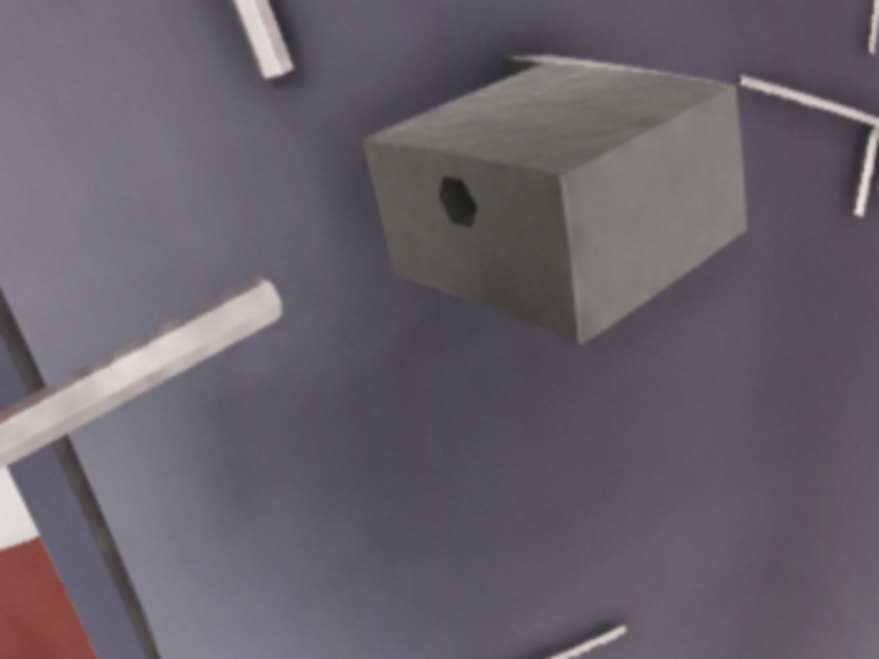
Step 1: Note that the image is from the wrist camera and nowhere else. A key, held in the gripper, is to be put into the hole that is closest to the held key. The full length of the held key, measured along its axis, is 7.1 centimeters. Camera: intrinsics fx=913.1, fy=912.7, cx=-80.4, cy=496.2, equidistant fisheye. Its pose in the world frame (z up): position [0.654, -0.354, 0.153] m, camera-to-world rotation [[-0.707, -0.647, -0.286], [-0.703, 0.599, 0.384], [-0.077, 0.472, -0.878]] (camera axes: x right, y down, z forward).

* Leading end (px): (270, 295)
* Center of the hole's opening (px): (457, 201)
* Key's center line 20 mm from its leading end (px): (115, 378)
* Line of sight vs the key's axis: 69.5°
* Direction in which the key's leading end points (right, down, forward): [0.88, -0.47, -0.08]
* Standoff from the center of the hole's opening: 33.2 mm
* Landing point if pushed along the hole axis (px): (474, 193)
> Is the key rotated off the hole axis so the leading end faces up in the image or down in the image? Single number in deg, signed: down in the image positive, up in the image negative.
-1.3
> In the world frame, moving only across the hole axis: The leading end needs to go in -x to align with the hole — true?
Yes
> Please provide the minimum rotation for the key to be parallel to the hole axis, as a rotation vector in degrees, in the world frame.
[4, -1, -3]
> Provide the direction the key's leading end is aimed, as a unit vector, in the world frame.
[-0.29, -0.93, -0.22]
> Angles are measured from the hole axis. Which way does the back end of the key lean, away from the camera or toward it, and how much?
Away from the camera, 5.3 degrees.
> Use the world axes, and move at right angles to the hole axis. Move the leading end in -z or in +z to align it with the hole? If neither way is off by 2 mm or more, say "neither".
-z
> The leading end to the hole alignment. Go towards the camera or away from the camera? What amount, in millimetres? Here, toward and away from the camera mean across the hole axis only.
4.1 mm away
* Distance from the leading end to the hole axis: 4.1 mm
